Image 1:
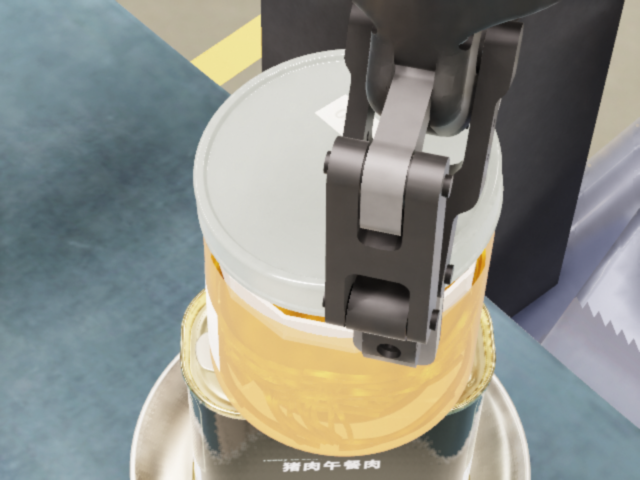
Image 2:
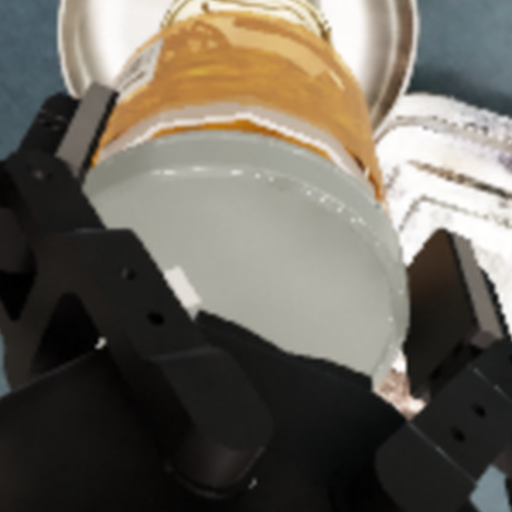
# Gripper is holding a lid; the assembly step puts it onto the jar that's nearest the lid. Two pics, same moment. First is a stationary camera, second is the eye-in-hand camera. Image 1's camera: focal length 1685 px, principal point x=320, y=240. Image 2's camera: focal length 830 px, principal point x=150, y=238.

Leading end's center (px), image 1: x=349, y=190
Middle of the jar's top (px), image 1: x=348, y=217
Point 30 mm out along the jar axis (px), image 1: x=352, y=150
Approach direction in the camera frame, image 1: [-0.02, 0.59, 0.81]
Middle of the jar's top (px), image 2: x=223, y=255
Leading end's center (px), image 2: x=220, y=283
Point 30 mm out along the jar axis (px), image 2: x=218, y=332
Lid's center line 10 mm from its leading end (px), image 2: x=217, y=312
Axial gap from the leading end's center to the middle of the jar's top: 11.8 mm
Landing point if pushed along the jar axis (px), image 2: x=222, y=255
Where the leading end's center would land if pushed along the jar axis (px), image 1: x=347, y=216
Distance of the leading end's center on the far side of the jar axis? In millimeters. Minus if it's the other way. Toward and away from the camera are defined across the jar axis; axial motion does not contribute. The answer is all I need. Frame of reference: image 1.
0.3
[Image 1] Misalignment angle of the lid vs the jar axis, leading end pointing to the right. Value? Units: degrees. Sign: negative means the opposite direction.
5
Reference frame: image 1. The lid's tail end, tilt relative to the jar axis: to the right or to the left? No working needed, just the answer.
Left
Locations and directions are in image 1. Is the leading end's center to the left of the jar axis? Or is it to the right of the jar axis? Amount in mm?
0.2 mm left
